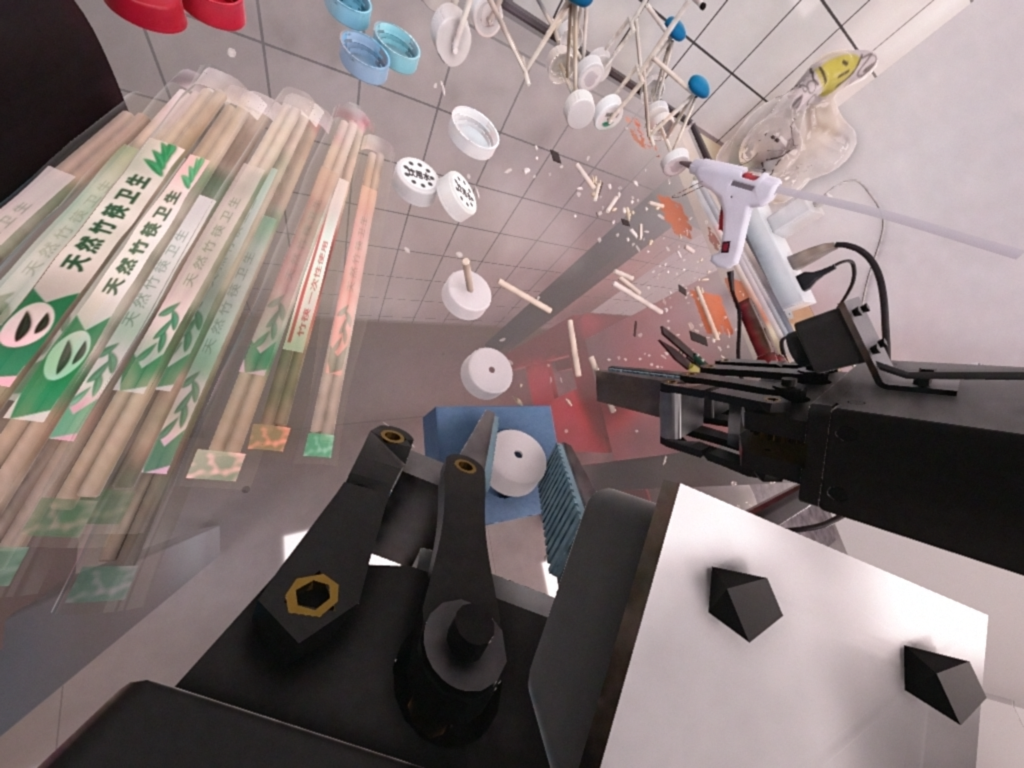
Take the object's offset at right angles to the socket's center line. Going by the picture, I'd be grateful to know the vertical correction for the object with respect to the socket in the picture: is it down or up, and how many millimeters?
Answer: Up, 2.6 mm
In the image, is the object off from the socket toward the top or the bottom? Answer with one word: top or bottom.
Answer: bottom
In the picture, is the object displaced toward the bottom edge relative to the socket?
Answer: Yes
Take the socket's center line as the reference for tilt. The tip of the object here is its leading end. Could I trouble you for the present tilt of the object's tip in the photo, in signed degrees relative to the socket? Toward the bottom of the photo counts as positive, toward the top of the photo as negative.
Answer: +25°
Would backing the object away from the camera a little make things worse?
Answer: No
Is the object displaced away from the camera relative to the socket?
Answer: No
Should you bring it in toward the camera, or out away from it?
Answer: Out away from it
